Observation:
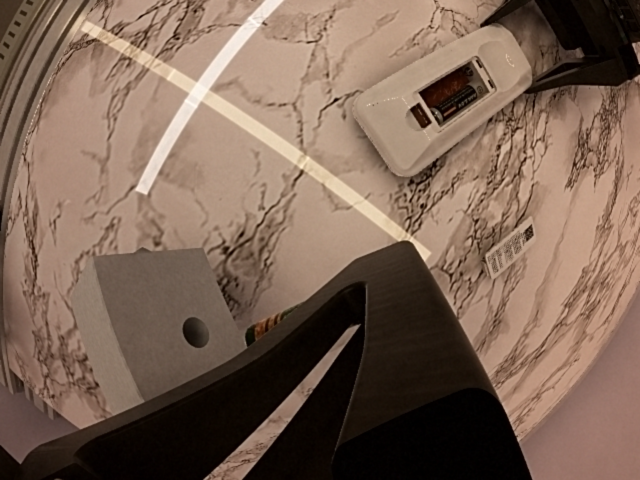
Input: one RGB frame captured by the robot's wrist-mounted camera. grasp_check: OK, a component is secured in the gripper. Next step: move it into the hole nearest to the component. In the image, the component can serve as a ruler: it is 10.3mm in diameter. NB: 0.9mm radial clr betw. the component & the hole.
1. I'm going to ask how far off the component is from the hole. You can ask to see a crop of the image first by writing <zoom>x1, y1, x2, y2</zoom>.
<zoom>140, 310, 290, 460</zoom>
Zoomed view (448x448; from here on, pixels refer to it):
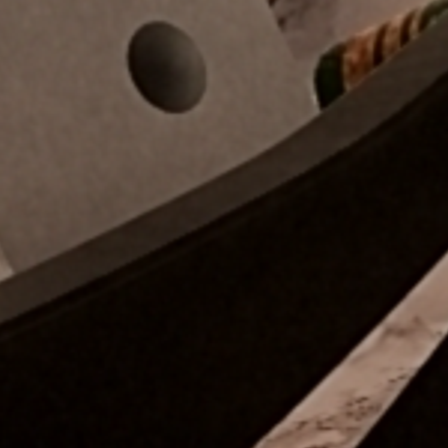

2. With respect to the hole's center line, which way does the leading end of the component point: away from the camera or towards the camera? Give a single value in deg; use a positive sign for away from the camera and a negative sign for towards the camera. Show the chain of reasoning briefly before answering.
Leading end at (346,97)
10 mm back along its center line: (421,68)
If it were straight, that would be at (422,66)
The difference has a component of 1.6 px towards the camera
At about 6.86 px/mm, that's 1.6 / 6.86 = 0.2 mm
Its tail end leans asin(0.2 / 10) = 1° that way, so its leading end points away from the camera
=> +1

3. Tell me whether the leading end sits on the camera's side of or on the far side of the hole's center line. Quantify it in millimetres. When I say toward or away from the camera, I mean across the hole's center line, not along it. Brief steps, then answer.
Leading end at (346,97), hole at (167,67)
Gap along the axis ≈ 31.1 mm
Pushed straight in, it lands at (174,162)
Its miss has a component of 34.9 px towards the camera
Scale that way ≈ 6.39 px/mm
Offset = 34.9 / 6.39 = 5.5 mm
=> Camera's side, 5.5 mm

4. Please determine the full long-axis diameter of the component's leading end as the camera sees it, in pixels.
106 px

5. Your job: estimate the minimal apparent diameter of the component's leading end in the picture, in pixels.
73 px

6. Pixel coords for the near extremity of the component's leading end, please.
(312,116)

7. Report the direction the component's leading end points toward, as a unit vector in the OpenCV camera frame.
[-0.79, 0.46, 0.40]

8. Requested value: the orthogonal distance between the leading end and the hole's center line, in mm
12.2 mm
